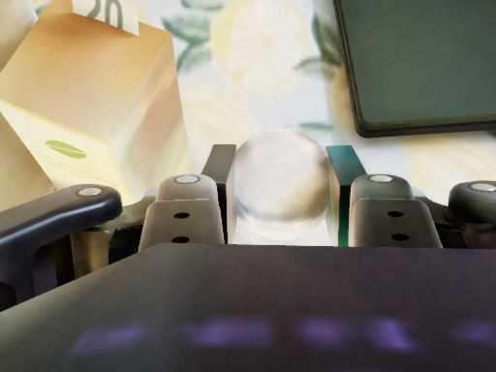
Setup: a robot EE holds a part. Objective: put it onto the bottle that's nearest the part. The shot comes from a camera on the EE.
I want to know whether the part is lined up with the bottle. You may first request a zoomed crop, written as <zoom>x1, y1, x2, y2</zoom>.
<zoom>200, 90, 390, 280</zoom>
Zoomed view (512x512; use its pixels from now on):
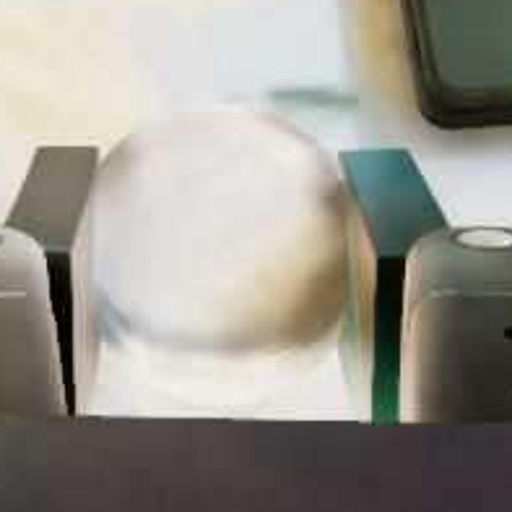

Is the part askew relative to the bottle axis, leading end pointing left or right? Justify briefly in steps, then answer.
Leading end at [218, 279]
10 mm back along its center line: [219, 245]
If it were straight, that would be at [225, 238]
The difference has a component of 4.1 px left
At about 10.02 px/mm, that's 4.1 / 10.02 = 0.4 mm
Its rear end leans asin(0.4 / 10) = 2° that way, so its leading end points right
Final answer: right

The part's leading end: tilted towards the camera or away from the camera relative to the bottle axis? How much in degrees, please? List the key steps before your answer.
If it were straight, the part would be seen about 25° from end-on
It's seen about 20° from end-on
Its rear end leans 25 - 20 = 5° towards the camera, so its leading end points away from the camera
Final answer: 5° away

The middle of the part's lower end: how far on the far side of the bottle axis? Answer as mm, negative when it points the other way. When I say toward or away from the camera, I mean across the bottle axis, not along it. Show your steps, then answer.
Leading end at [218, 279], bottle at [231, 335]
Gap along the axis ≈ 3.2 mm
Pushed straight on, it lands at [216, 291]
Its miss has a component of 40.1 px away from the camera
Scale that way ≈ 8.61 px/mm
Offset = 40.1 / 8.61 = 4.7 mm
Final answer: 4.7

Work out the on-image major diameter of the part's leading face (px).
267

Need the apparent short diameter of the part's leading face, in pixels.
249

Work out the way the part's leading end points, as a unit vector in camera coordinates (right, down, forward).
[0.04, 0.36, 0.93]

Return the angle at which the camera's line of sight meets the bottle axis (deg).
23
